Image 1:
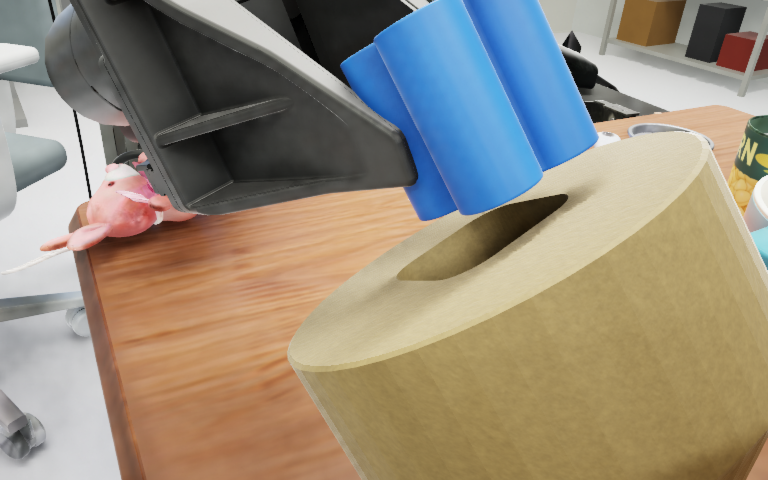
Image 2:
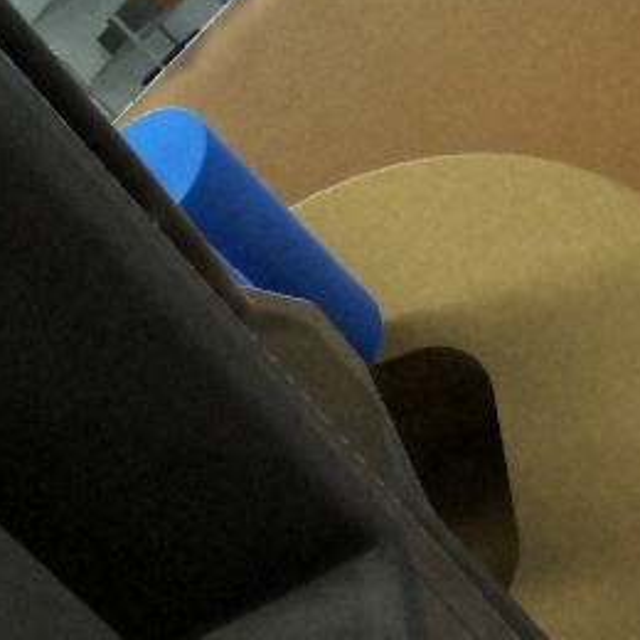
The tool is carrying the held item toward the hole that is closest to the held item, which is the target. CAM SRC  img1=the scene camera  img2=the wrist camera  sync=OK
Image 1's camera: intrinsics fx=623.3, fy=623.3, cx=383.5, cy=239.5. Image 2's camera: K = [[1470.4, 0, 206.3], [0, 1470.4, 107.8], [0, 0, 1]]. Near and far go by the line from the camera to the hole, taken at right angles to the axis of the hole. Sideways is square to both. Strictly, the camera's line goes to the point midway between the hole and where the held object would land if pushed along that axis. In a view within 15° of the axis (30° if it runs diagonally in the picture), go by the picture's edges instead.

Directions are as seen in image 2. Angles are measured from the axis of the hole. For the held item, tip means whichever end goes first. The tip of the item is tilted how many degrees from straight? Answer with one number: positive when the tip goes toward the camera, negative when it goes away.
+2°
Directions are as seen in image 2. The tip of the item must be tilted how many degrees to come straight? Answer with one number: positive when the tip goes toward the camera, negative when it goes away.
-2°
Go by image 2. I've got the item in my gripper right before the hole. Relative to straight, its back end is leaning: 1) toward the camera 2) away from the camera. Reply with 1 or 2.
2
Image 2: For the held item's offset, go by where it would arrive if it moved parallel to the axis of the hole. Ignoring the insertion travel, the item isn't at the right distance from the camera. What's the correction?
Bring it closer to the camera.
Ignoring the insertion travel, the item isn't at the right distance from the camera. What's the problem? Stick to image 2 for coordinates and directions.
It's too far from the camera.
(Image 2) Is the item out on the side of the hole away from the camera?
Yes
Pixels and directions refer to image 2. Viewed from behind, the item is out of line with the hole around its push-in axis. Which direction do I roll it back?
Clockwise
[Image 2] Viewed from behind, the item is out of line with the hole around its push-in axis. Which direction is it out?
Counterclockwise
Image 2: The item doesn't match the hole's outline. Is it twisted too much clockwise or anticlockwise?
anticlockwise
